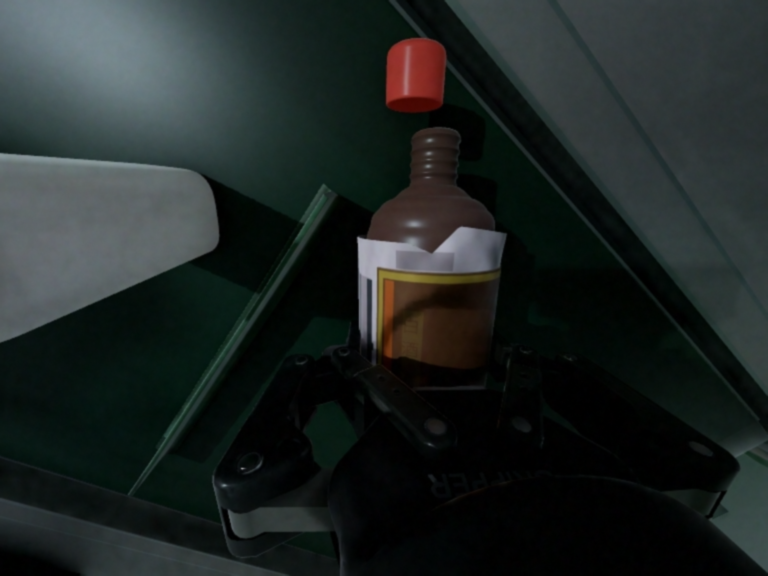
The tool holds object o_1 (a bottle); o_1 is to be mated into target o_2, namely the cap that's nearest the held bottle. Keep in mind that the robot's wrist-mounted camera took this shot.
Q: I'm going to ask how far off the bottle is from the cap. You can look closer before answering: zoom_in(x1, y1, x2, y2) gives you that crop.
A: zoom_in(280, 20, 540, 280)
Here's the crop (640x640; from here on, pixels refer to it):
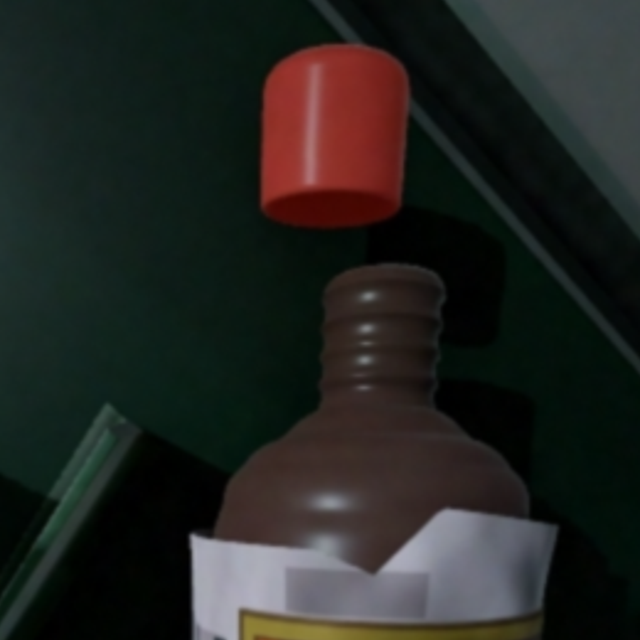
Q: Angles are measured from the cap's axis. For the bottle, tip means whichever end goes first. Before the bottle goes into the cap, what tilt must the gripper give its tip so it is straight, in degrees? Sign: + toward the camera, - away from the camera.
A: +9°
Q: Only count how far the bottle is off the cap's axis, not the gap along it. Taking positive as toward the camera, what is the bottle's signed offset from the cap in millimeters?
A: +4.2 mm
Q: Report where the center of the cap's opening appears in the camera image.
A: [329, 210]
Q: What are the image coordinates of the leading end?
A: [383, 284]
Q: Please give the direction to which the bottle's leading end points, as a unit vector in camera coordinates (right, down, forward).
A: [0.02, -0.97, -0.24]
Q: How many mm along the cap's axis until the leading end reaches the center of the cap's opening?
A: 13.4 mm
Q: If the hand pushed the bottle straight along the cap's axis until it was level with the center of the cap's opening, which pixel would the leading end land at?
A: [390, 203]
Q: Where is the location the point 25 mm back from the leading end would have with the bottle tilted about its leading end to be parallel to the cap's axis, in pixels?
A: [373, 418]
